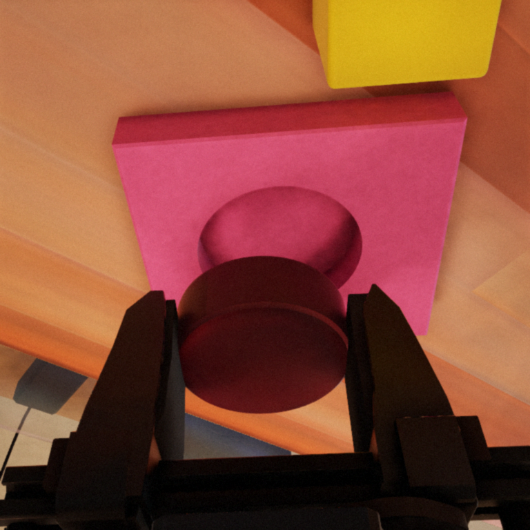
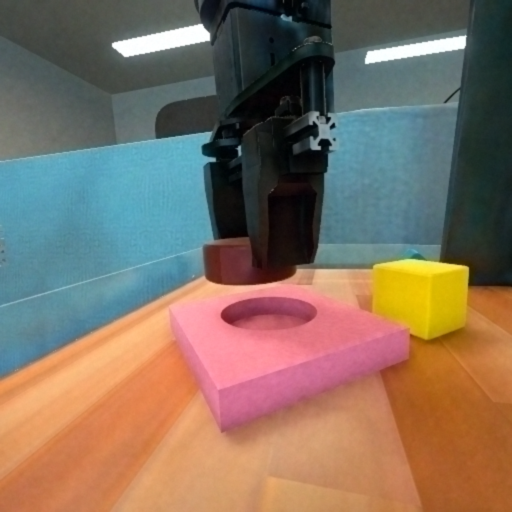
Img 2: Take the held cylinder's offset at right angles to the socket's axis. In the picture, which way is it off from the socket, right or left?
left

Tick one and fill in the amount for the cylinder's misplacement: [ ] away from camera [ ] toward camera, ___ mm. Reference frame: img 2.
Away from camera, 3 mm

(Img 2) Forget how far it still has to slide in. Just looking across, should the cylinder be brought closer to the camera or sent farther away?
closer
